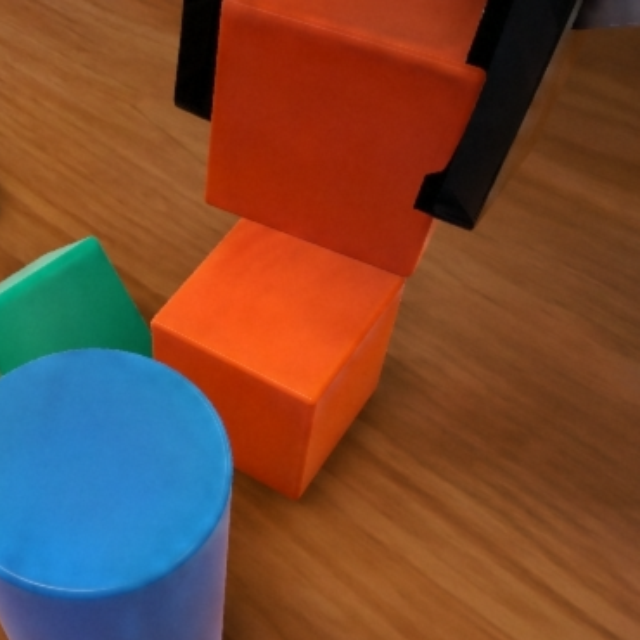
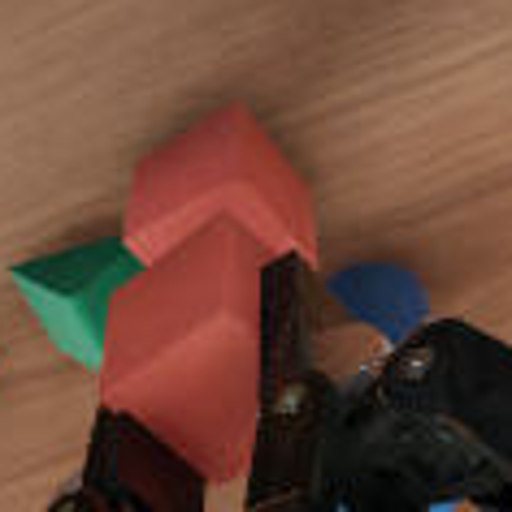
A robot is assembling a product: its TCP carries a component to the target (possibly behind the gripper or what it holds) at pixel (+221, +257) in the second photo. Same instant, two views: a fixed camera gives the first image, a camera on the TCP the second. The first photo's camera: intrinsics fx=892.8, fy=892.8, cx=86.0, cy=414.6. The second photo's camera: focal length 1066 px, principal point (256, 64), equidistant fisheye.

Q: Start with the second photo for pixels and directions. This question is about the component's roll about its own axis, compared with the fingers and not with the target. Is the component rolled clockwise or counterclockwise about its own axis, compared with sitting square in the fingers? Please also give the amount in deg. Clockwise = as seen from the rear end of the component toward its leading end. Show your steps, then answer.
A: Across its leading end, its midline runs from (164, 339) to (281, 255)
Square in the fingers, that would run from (159, 334) to (285, 259)
So it's rolled about 5° counterclockwise
Answer: 5° counterclockwise
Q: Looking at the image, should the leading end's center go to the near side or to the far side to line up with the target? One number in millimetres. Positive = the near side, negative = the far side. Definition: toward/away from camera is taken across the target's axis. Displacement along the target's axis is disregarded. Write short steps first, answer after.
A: The second photo: leading end at (221, 298), target at (221, 257)
The first photo: leading end at (344, 173), target at (278, 297)
Let g be the gap along the axis, d the offset away from the second photo's camera, and s the offset to the right in the second photo
s ≈ 0.0 mm
In the second photo it looks 7.6 mm out along the axis: 0.62 g + 0.79 d = 7.6
In the first photo it looks 17.6 mm out along the axis: 0.66 g - 0.35 d - 0.66 s = 17.6
Solving: g = 22.4 mm, d = -8.0 mm
Answer: -8.0
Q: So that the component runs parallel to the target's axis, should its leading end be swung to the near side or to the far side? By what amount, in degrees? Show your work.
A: Leading end at (221, 298)
20 mm back along its center line: (224, 369)
If it were straight, that would be at (220, 374)
The difference has a component of 4.6 px to the near side
At about 4.18 px/mm, that's 4.6 / 4.18 = 1.1 mm
Its rear end leans asin(1.1 / 20) = 3° that way, so its leading end points to the far side
Answer: 3° to the near side
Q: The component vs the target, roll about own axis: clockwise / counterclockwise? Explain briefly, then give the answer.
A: Across its leading end, its midline runs from (164, 339) to (281, 255)
Matched to the target, that would run from (158, 334) to (286, 260)
So it's rolled about 6° counterclockwise
Answer: Counterclockwise
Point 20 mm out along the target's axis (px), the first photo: (289, 201)
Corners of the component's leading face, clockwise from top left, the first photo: (291, 81), (482, 142), (408, 283), (201, 205)
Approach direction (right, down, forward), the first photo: [0.10, 0.56, 0.82]
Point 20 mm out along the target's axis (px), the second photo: (220, 321)
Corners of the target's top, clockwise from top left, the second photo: (119, 242), (238, 173), (322, 270), (206, 331)
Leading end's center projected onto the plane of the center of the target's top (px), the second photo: (222, 226)
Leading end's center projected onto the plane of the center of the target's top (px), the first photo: (325, 283)
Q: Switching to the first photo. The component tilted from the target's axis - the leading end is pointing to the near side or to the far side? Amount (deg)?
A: 0°
